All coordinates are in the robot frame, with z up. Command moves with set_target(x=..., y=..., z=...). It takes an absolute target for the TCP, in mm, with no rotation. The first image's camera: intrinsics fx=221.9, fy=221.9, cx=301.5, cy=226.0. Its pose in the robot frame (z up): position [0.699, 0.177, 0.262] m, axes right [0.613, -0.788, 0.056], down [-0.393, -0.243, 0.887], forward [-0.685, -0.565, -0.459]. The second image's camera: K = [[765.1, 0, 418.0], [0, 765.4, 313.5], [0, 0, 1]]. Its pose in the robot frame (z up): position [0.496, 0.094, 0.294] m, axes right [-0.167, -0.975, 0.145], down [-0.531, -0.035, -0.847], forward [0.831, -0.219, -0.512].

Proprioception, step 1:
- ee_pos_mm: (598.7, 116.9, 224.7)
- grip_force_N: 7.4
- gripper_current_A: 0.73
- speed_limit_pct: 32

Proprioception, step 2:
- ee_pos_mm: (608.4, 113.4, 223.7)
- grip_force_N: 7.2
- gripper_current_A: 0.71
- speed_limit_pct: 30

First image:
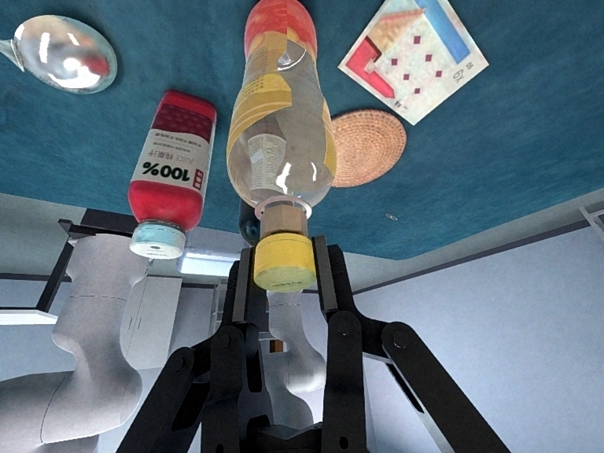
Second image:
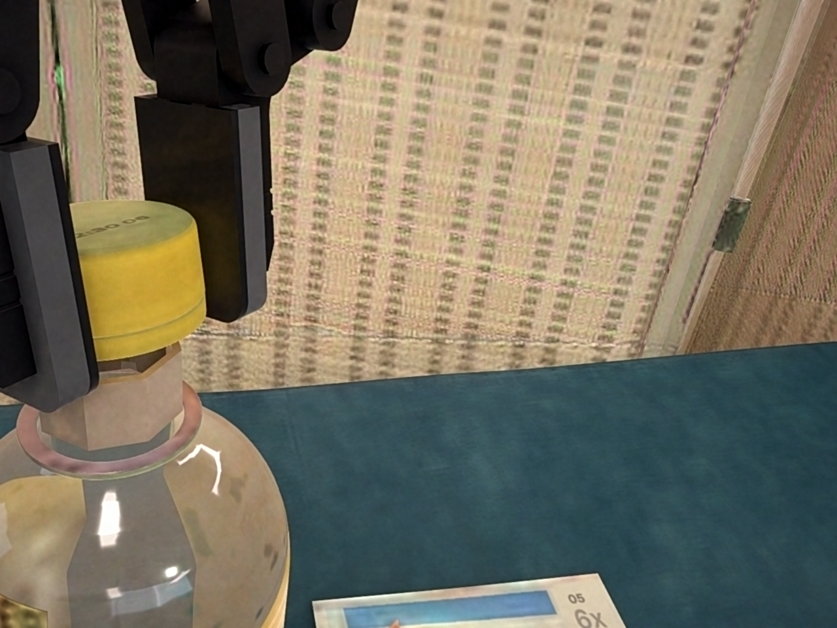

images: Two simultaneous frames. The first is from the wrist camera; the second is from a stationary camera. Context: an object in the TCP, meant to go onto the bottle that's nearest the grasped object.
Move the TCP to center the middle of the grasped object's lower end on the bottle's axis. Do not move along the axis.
set_target(x=609.6, y=114.9, z=223.7)
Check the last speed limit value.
30%
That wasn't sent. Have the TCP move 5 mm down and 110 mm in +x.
set_target(x=718.4, y=113.4, z=218.7)
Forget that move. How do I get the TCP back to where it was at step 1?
set_target(x=598.7, y=116.9, z=224.7)
